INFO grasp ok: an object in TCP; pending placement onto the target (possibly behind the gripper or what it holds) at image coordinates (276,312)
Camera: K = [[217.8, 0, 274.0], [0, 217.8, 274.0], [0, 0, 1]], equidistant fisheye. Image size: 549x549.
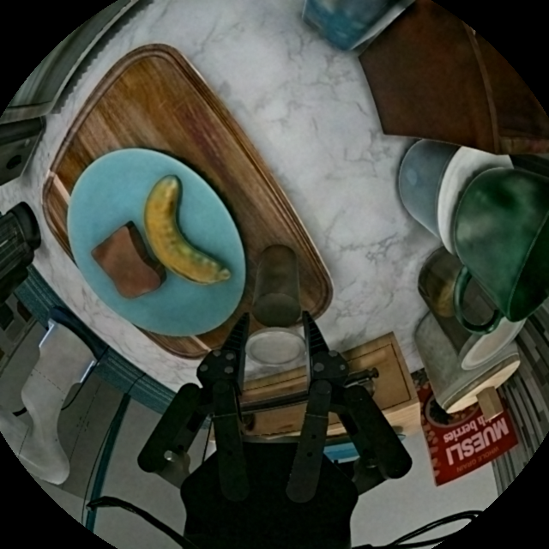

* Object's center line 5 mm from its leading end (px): (275, 351)
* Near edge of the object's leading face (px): (276, 326)
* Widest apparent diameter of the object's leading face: 60 px
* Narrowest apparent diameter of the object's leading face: 35 px
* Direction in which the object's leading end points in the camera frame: [0.01, -0.58, 0.82]
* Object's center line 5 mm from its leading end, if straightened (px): (275, 351)
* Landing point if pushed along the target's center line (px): (276, 316)
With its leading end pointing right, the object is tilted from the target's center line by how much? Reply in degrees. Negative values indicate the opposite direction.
-1
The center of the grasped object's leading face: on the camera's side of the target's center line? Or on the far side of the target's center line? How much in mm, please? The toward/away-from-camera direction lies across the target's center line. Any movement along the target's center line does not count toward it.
Far side, 4.6 mm
